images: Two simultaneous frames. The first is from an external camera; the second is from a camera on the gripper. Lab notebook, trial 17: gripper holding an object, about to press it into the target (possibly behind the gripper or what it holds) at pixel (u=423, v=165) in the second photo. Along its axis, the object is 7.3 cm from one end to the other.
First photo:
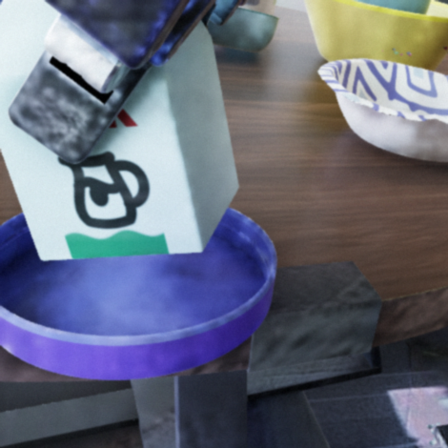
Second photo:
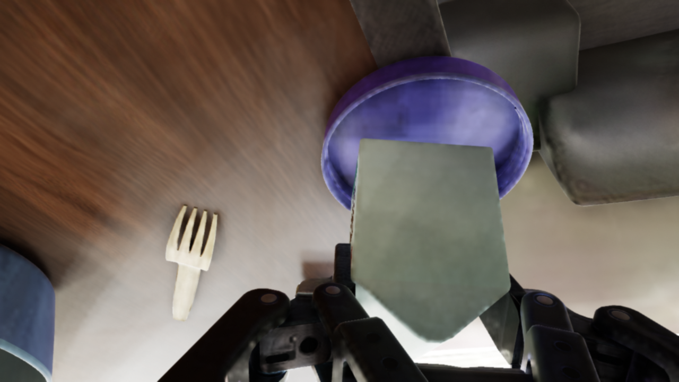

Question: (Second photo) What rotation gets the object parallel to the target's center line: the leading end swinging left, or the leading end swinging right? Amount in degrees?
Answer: 5 degrees left
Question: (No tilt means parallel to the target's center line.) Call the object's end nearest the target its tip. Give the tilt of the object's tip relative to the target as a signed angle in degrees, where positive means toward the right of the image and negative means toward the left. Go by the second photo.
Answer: +5°
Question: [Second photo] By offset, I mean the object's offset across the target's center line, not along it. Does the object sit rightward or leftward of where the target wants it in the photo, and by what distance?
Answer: Leftward, 4.9 mm
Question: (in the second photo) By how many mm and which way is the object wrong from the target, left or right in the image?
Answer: 4.9 mm left
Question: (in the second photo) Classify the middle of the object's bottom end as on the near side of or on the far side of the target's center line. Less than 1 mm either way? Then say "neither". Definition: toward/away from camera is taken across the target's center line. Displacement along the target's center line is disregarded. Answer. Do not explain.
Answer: near side
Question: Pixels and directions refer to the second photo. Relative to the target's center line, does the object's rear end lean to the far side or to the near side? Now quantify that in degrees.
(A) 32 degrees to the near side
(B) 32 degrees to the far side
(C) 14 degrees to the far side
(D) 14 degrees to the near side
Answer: C
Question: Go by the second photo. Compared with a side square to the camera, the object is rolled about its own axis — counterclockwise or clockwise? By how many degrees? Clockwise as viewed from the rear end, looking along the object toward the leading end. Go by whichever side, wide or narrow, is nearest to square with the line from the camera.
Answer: 12 degrees clockwise
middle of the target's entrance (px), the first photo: (137, 251)
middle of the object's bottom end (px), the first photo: (150, 221)
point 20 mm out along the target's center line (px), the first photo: (137, 198)
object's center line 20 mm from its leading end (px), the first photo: (136, 165)
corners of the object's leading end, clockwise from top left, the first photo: (39, 262), (109, 196), (240, 188), (203, 253)
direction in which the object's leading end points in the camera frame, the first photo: [0.08, 0.89, 0.44]
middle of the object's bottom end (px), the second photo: (413, 175)
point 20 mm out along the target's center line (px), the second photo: (428, 198)
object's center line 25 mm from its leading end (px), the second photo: (414, 228)
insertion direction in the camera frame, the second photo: [0.04, -0.73, 0.68]
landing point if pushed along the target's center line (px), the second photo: (411, 160)
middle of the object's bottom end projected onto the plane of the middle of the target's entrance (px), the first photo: (150, 244)
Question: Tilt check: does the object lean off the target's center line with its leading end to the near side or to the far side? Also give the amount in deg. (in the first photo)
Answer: 6 degrees to the near side
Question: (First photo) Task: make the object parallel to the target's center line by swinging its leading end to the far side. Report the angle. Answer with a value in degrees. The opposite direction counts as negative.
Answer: 6
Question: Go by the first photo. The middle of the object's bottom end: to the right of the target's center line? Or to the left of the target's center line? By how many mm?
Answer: 4.1 mm right
